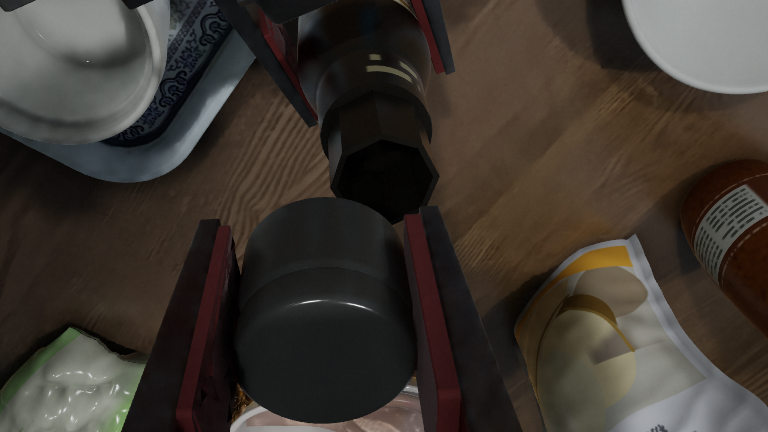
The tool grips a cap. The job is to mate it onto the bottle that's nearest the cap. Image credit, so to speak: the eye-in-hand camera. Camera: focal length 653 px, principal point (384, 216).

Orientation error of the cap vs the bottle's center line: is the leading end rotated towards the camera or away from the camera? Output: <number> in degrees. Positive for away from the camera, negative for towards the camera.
0
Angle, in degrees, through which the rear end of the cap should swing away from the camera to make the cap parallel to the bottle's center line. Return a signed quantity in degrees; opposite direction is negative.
0
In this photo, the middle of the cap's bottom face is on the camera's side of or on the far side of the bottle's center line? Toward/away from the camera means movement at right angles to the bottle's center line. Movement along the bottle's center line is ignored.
camera's side
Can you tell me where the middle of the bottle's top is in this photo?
(385, 182)
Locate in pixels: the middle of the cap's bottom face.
(325, 264)
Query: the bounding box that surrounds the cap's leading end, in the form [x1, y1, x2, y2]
[244, 197, 404, 322]
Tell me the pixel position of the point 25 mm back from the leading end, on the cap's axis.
(325, 360)
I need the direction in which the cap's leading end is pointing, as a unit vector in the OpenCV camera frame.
[-0.08, -0.57, 0.82]
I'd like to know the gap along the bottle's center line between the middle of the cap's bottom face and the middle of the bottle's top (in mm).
30.2 mm
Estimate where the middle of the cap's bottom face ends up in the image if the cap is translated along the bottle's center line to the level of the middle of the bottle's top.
(322, 182)
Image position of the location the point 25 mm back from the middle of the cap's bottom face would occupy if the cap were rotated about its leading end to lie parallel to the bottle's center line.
(327, 360)
